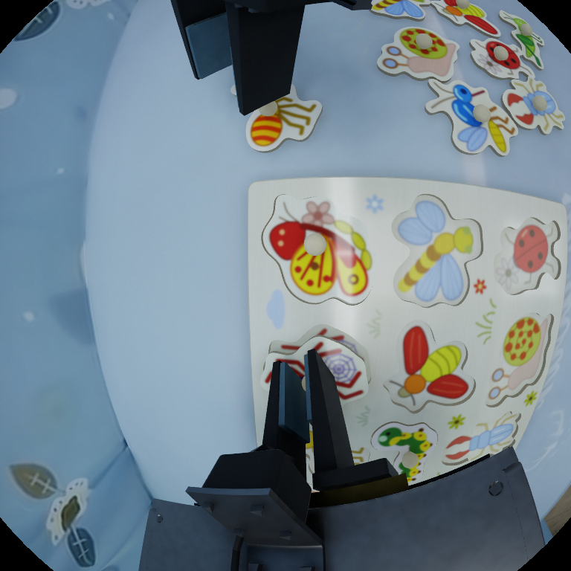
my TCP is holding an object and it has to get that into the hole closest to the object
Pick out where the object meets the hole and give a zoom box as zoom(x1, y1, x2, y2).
zoom(260, 240, 450, 430)
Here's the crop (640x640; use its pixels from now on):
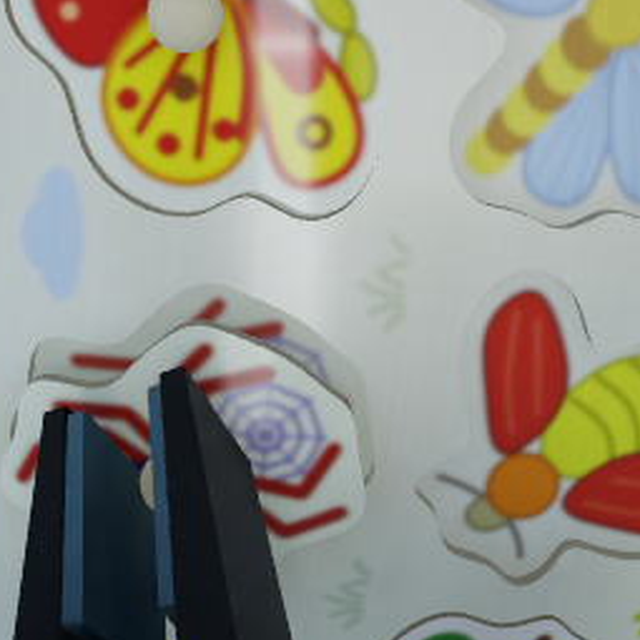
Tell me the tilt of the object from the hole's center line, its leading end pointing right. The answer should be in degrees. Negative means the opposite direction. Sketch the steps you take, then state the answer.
Leading end at (180, 478)
10 mm back along its center line: (172, 505)
If it were straight, that would be at (171, 505)
The difference has a component of 1.0 px right
At about 5.66 px/mm, that's 1.0 / 5.66 = 0.2 mm
Its back end leans asin(0.2 / 10) = 1° that way, so its leading end points left
Final answer: -1
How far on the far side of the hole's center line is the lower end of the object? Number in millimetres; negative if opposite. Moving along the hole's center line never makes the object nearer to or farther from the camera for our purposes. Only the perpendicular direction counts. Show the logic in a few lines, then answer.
Leading end at (180, 478), hole at (186, 445)
Gap along the axis ≈ 2.0 mm
Pushed straight in, it lands at (182, 473)
Its miss has a component of 28.5 px to the far side
Scale that way ≈ 4.61 px/mm
Offset = 28.5 / 4.61 = 6.2 mm
Final answer: 6.2
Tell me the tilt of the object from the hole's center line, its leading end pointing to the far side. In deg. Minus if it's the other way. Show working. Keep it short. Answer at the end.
If it were straight, the object would be seen about 31° from end-on
It's seen about 29° from end-on
Its back end leans 31 - 29 = 2° to the near side, so its leading end points to the far side
Final answer: 2
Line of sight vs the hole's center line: 28 degrees
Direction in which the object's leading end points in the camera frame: [0.24, -0.12, 0.96]
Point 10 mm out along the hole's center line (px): (177, 470)
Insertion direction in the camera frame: [0.26, -0.13, 0.96]
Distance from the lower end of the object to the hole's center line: 6.3 mm
